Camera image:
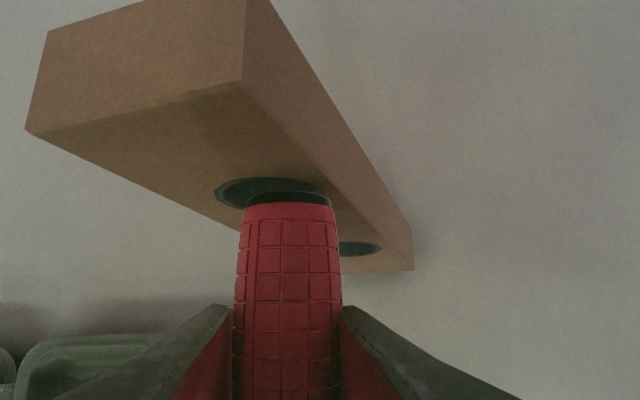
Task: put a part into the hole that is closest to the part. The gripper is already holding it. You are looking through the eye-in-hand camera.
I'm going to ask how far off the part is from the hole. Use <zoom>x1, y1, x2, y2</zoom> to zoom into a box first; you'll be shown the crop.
<zoom>100, 10, 490, 400</zoom>
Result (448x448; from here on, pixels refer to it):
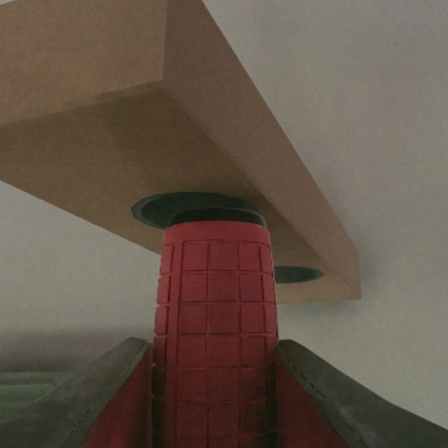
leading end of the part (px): [217, 212]
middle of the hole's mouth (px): [195, 215]
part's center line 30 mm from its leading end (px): [216, 380]
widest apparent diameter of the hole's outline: 109 px
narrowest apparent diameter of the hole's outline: 36 px
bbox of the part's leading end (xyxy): [170, 201, 263, 221]
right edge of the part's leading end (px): [263, 212]
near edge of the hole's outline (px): [195, 195]
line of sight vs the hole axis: 71°
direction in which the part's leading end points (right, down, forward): [-0.01, -0.98, 0.20]
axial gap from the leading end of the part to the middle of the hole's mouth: 3 mm
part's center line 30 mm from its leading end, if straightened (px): [213, 382]
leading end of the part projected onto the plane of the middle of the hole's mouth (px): [217, 197]
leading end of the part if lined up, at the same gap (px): [195, 228]
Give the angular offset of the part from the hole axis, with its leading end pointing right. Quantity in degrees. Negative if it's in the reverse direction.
-1
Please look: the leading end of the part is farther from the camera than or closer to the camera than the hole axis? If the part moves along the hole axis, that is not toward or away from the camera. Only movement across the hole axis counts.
closer
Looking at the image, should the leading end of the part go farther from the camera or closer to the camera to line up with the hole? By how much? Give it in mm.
farther, 10 mm
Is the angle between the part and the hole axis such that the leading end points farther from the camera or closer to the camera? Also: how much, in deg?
closer, 7°
